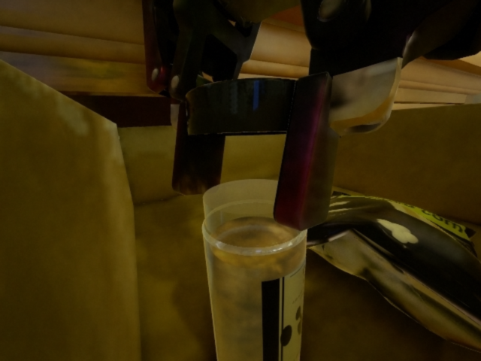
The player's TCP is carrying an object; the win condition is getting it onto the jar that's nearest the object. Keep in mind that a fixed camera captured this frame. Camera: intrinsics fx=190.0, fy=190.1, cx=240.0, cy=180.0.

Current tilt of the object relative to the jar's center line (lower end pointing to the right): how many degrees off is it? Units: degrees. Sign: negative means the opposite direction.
0
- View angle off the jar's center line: 70 deg
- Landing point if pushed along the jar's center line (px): (253, 192)
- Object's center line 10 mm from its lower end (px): (251, 104)
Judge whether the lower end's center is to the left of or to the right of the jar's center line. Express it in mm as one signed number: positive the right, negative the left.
0
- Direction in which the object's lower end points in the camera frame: [0.03, 0.98, 0.21]
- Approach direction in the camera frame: [0.04, 0.96, 0.29]
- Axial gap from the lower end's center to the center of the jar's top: 22 mm
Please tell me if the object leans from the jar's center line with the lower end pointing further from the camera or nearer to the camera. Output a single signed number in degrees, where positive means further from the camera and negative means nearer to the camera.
-5
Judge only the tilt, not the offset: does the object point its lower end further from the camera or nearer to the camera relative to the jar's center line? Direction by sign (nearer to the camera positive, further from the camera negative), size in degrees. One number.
5
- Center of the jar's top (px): (252, 191)
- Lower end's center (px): (251, 134)
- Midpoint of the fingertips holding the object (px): (237, 208)
